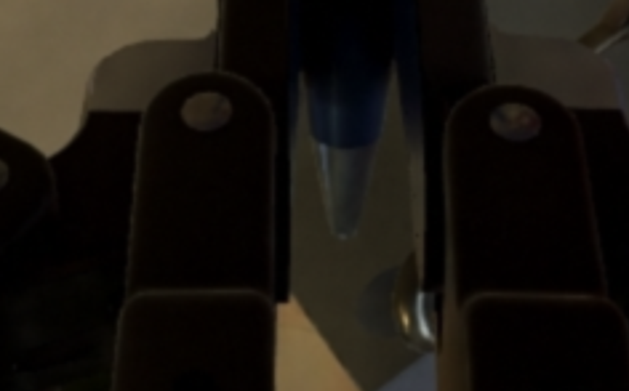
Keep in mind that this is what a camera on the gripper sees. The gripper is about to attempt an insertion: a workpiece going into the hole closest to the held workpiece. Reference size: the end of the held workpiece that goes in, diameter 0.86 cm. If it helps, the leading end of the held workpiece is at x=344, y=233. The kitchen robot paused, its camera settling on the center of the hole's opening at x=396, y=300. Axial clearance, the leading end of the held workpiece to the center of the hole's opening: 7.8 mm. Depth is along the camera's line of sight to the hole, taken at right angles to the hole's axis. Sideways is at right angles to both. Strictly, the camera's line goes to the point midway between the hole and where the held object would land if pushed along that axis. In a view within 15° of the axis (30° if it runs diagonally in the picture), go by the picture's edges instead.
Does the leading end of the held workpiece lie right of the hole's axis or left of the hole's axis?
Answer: left

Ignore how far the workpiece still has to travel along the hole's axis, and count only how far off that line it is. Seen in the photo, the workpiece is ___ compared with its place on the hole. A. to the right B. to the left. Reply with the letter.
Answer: B

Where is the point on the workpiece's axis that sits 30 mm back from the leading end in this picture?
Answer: x=346, y=14

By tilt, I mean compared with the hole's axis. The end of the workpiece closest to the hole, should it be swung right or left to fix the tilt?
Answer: It should be swung right.

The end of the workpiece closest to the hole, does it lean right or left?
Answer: It leans left.

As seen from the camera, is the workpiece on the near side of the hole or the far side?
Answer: far

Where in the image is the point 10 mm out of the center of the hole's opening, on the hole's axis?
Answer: x=360, y=245

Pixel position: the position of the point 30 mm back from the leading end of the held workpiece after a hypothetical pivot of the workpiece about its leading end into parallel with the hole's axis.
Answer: x=228, y=55

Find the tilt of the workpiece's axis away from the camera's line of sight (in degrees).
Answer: 51°

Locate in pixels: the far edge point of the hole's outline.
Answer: x=379, y=274

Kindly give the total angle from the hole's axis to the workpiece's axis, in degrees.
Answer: 26°
